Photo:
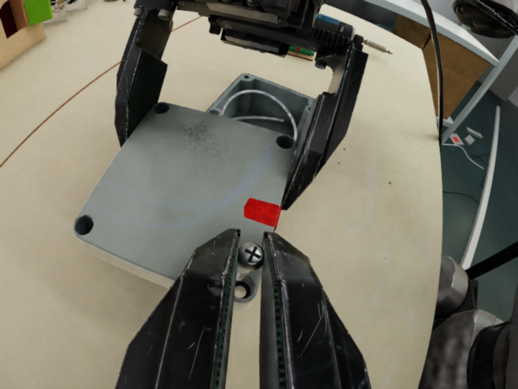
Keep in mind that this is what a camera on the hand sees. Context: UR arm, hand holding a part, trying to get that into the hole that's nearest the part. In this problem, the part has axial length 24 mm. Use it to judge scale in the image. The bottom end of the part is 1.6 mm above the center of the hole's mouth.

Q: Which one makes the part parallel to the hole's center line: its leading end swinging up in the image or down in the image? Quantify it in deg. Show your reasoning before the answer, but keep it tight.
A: Leading end at (237, 276)
20 mm back along its center line: (249, 258)
If it were straight, that would be at (244, 256)
The difference has a component of 1.4 px down in the image
At about 3.64 px/mm, that's 1.4 / 3.64 = 0.4 mm
Its back end leans asin(0.4 / 20) = 1° that way, so its leading end points up in the image
Answer: Down, 1°
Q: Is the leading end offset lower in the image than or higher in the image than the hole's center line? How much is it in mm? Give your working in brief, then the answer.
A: Leading end at (237, 276), hole at (241, 286)
Gap along the axis ≈ 1.6 mm
Pushed straight in, it lands at (236, 277)
Its miss has a component of 8.8 px up in the image
Scale that way ≈ 2.9 px/mm
Offset = 8.8 / 2.9 = 3.0 mm
Answer: Higher, 3.0 mm
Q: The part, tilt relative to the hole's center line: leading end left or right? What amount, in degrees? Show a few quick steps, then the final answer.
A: Leading end at (237, 276)
20 mm back along its center line: (249, 258)
If it were straight, that would be at (244, 256)
The difference has a component of 5.5 px right
At about 3.86 px/mm, that's 5.5 / 3.86 = 1.4 mm
Its back end leans asin(1.4 / 20) = 4° that way, so its leading end points left
Answer: Left, 4°
